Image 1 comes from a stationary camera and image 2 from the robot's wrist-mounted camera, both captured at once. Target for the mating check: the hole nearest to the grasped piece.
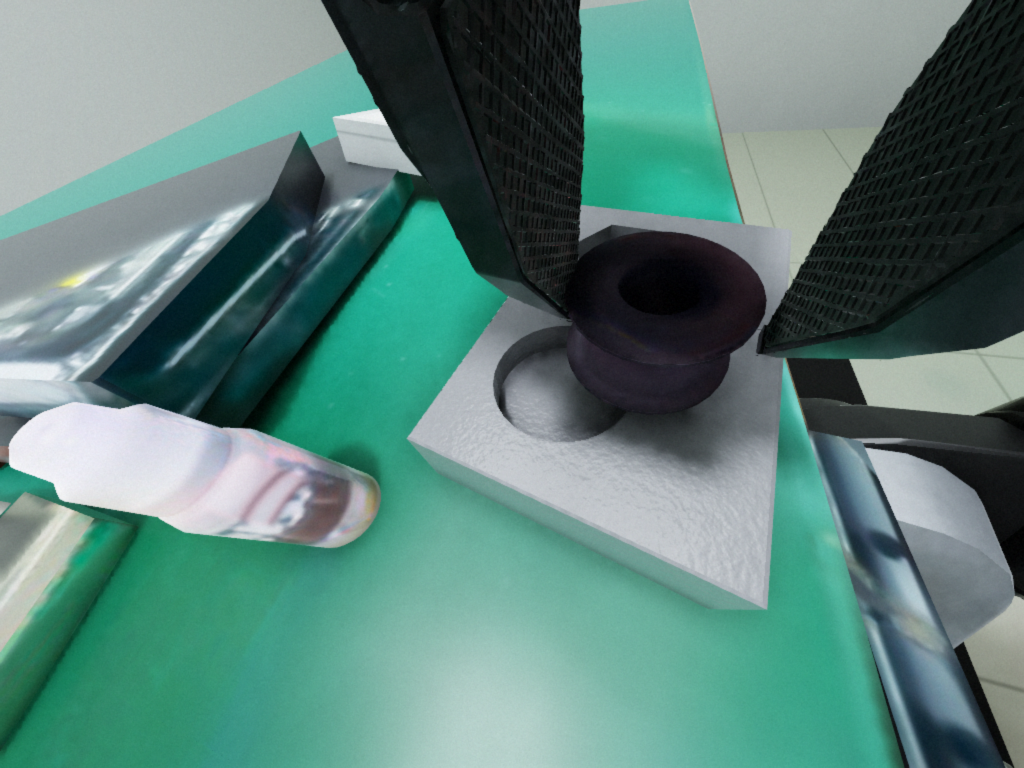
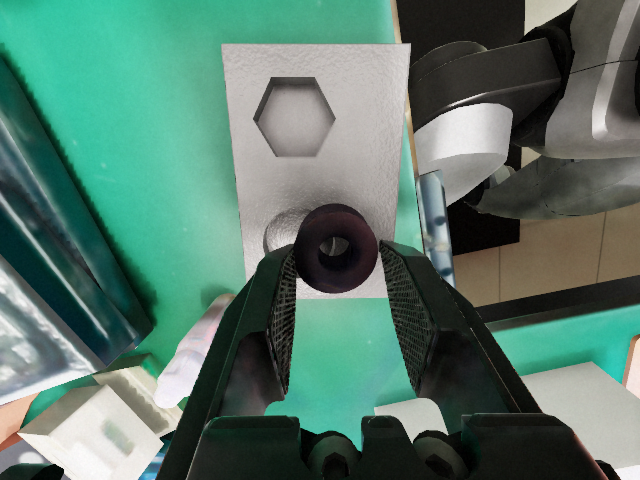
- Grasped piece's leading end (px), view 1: [642, 346]
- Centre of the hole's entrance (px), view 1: [562, 376]
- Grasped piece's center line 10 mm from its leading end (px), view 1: [654, 312]
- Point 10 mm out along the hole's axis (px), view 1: [562, 351]
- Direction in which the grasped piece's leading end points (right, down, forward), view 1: [0.13, 0.55, 0.82]
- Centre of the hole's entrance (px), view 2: [298, 244]
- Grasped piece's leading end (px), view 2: [333, 241]
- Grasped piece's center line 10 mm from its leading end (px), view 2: [335, 249]
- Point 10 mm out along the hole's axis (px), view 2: [297, 251]
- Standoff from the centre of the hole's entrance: 12 mm
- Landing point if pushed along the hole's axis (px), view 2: [331, 233]
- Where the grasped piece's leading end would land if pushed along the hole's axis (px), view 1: [632, 379]
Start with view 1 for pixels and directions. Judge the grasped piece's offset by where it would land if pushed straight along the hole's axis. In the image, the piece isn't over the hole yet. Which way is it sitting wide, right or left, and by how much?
Right, 17 mm
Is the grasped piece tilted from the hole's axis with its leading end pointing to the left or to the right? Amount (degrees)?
0.0 degrees
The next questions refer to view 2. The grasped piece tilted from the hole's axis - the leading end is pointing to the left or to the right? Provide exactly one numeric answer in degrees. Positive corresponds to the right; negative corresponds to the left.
-0.2
